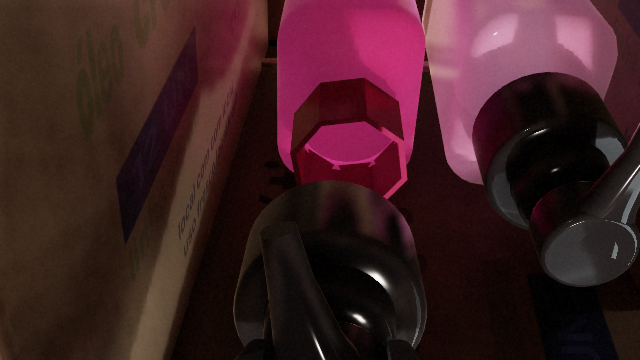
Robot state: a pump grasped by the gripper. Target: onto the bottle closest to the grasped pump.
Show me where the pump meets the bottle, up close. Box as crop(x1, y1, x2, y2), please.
crop(150, 20, 490, 360)
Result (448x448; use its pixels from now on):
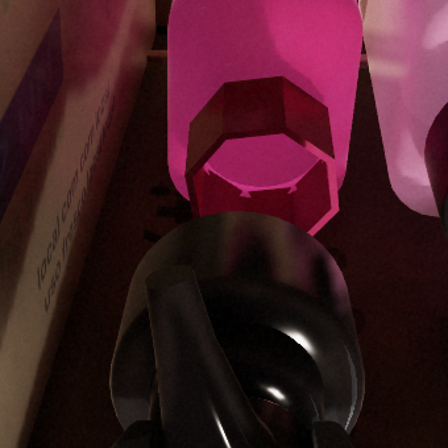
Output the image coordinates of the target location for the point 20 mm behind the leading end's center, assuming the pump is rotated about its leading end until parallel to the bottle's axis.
[236, 408]
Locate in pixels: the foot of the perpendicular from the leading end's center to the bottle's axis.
[264, 312]
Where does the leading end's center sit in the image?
[238, 313]
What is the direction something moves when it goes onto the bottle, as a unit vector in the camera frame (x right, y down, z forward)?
[0.02, -0.58, 0.81]
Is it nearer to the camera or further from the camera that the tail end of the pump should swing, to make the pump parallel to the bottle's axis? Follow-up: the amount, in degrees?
further, 12 deg
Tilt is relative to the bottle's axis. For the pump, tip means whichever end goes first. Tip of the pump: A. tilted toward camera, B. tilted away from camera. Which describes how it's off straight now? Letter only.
B
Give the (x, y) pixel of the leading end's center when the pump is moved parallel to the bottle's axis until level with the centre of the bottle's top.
[240, 193]
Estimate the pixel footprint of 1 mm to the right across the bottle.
5.4
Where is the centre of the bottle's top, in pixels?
[262, 193]
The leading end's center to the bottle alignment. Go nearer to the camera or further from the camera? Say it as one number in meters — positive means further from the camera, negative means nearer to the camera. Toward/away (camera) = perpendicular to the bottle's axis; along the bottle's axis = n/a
-0.0001
